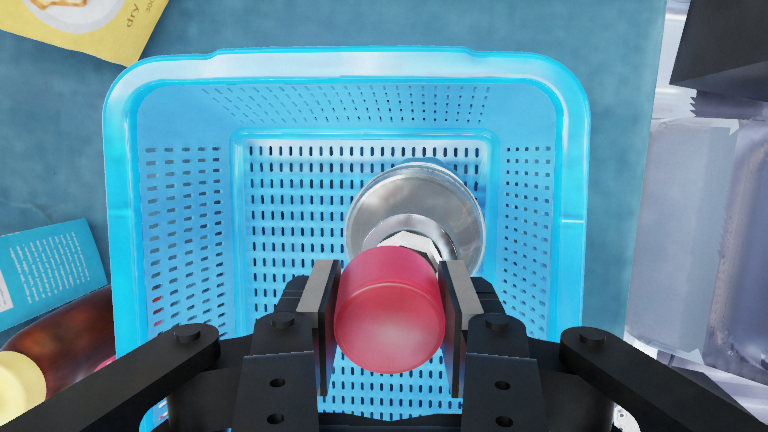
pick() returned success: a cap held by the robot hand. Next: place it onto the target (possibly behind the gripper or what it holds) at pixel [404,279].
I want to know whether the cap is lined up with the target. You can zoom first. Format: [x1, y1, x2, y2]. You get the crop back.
[300, 190, 480, 370]
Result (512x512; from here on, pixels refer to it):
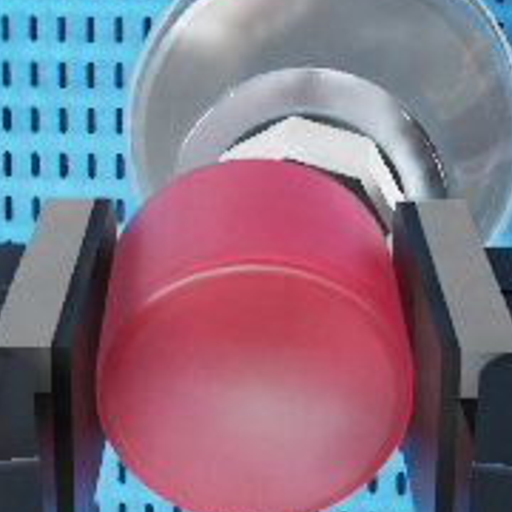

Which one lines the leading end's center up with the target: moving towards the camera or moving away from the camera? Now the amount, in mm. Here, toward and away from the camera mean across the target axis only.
3 mm towards

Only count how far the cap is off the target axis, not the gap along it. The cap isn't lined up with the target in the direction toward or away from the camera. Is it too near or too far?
Too far

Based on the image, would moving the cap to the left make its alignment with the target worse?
Yes

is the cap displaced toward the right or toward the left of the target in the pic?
toward the left

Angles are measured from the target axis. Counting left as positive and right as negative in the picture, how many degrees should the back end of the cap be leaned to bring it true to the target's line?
9°

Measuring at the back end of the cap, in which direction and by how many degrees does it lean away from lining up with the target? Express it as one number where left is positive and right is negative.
-9°

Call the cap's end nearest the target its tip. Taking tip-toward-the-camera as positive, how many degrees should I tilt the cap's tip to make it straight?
-12 degrees
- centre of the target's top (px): [296, 255]
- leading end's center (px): [251, 287]
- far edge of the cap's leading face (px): [216, 404]
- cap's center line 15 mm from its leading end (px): [254, 365]
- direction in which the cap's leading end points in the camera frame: [-0.01, -0.37, 0.93]
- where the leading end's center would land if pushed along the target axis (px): [255, 275]
